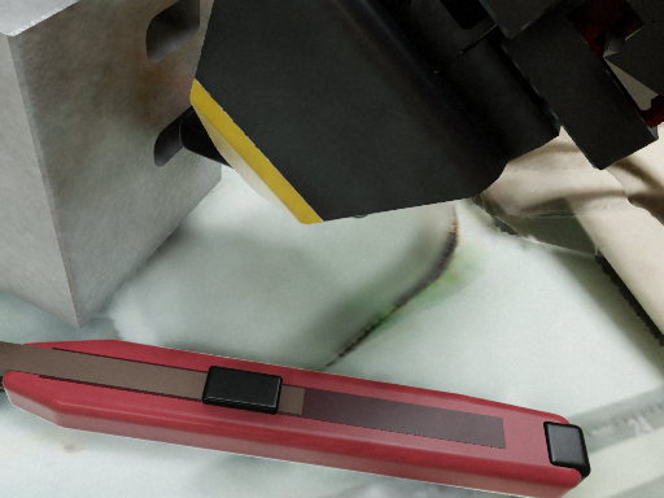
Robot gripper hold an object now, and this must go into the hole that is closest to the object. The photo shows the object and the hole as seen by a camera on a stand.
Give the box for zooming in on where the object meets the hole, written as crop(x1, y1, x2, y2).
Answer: crop(120, 10, 310, 200)
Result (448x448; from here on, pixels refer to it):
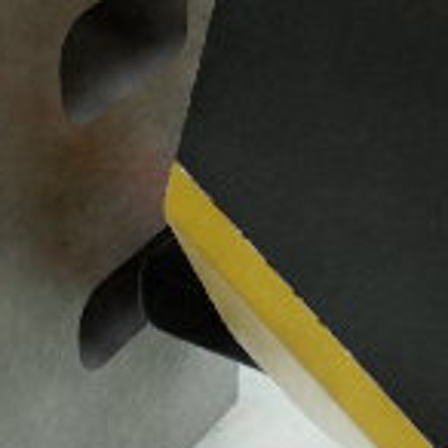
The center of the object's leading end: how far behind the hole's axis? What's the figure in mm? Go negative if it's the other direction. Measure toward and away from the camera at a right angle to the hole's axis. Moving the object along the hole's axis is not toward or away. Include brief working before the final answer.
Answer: Leading end at (176, 252), hole at (135, 294)
Gap along the axis ≈ 0.1 mm
Pushed straight in, it lands at (175, 251)
Its miss has a component of 21.1 px away from the viewer
Scale that way ≈ 4.15 px/mm
Offset = 21.1 / 4.15 = 5.1 mm
So: +5.1
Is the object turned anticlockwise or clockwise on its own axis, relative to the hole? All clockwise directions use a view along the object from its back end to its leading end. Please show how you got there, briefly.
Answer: Across its leading end, its midline runs from (175, 287) to (177, 215)
Matched to the hole, that would run from (176, 286) to (175, 216)
So it's rolled about 4° clockwise
So: Clockwise
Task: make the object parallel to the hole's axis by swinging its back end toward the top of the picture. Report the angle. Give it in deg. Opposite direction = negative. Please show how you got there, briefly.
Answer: Leading end at (176, 252)
10 mm back along its center line: (254, 283)
If it were straight, that would be at (253, 284)
The difference has a component of 1.1 px toward the top of the picture
At about 9.06 px/mm, that's 1.1 / 9.06 = 0.1 mm
Its back end leans asin(0.1 / 10) = 1° that way, so its leading end points toward the bottom of the picture
So: -1
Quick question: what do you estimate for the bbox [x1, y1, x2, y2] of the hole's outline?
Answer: [78, 215, 188, 370]
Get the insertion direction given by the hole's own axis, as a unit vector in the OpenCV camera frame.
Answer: [-0.90, -0.40, 0.17]
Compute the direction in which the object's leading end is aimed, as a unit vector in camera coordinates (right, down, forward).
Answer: [-0.91, -0.39, 0.17]
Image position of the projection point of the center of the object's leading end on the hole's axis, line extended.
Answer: (136, 295)
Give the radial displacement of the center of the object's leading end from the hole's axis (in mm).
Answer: 7.9 mm
